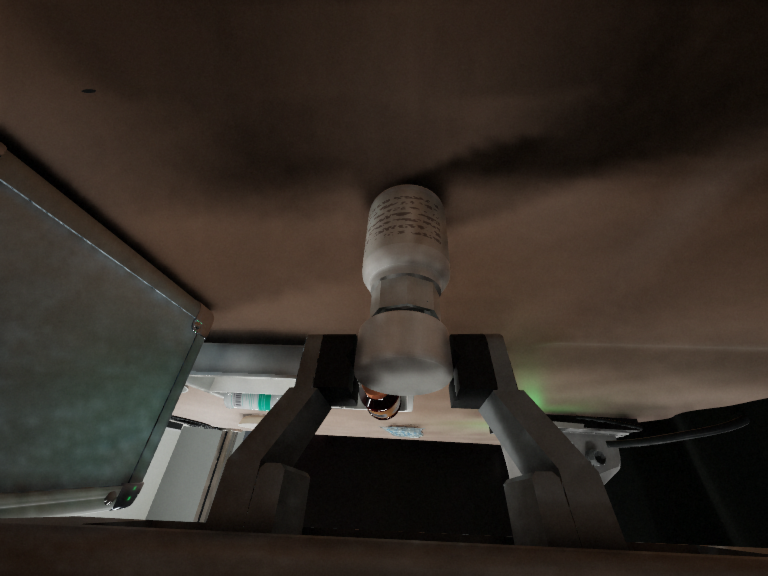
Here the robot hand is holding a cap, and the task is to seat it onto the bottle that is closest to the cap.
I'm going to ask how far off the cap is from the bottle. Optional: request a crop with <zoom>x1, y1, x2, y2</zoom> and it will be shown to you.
<zoom>340, 290, 470, 420</zoom>
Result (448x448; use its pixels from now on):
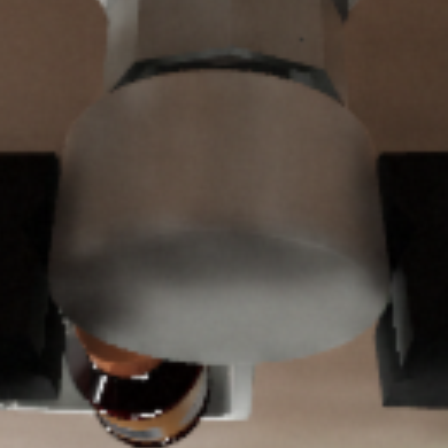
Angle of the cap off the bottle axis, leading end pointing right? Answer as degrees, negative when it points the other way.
-1
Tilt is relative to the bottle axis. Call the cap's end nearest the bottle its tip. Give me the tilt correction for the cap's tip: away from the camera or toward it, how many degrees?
Toward the camera, 9°
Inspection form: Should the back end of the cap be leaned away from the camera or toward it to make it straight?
The back end should be leaned 9° away from the camera.
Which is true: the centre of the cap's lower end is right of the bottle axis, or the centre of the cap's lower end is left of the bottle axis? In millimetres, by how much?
left, 0.5 mm
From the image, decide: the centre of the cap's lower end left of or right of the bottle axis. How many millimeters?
left, 0.5 mm
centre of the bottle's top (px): x=224, y=107
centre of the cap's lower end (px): x=217, y=161
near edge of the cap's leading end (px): x=218, y=67
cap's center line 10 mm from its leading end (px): x=216, y=258
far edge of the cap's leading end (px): x=216, y=235
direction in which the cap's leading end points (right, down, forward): [0.05, -0.74, 0.67]
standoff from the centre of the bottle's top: 5.6 mm
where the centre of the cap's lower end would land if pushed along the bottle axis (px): x=218, y=108
